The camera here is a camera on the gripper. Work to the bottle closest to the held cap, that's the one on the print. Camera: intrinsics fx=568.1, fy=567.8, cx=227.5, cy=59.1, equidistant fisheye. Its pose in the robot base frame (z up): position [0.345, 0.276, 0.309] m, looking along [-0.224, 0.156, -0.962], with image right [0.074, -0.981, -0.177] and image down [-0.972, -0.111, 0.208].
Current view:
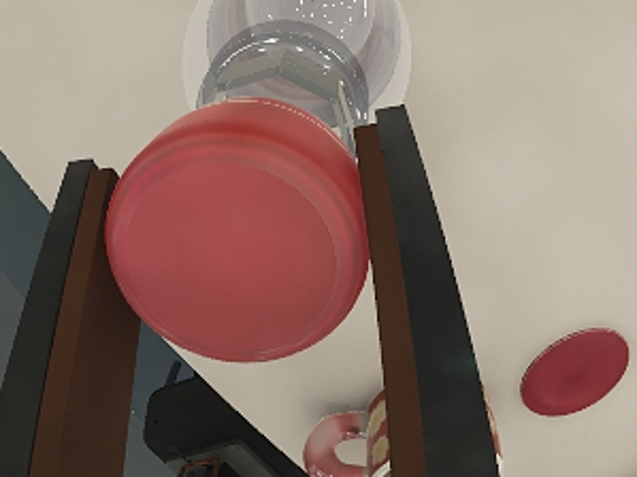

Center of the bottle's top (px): (272, 149)
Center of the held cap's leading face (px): (252, 206)
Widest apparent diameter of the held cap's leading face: 223 px
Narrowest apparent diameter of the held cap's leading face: 203 px
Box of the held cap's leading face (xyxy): [145, 95, 365, 302]
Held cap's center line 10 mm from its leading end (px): (240, 235)
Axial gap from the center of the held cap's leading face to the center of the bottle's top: 12.5 mm
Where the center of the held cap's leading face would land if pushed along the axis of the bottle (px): (263, 171)
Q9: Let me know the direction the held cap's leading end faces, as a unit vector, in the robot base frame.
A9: [-0.09, -0.02, -1.00]
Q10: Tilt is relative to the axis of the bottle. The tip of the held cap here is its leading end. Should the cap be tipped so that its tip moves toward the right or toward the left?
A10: Its tip should move toward the left.
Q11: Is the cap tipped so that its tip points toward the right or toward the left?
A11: Its tip points toward the right.
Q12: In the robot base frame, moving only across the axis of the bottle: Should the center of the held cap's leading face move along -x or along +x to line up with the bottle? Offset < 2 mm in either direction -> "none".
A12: +x
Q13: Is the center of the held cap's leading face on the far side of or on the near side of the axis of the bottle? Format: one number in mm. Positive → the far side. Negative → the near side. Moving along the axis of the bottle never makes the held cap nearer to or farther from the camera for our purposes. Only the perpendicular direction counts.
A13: +4.1
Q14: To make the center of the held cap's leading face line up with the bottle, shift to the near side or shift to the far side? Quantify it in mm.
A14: 4.1 mm to the near side
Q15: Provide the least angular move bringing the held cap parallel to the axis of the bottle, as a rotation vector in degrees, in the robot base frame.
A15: [1, -5, 0]
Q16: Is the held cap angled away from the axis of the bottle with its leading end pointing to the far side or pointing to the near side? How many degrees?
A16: 5 degrees to the far side
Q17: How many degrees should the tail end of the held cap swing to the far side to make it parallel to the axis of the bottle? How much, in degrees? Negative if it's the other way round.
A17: +5
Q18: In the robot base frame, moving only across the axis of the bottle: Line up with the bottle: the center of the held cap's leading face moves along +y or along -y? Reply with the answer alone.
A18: -y
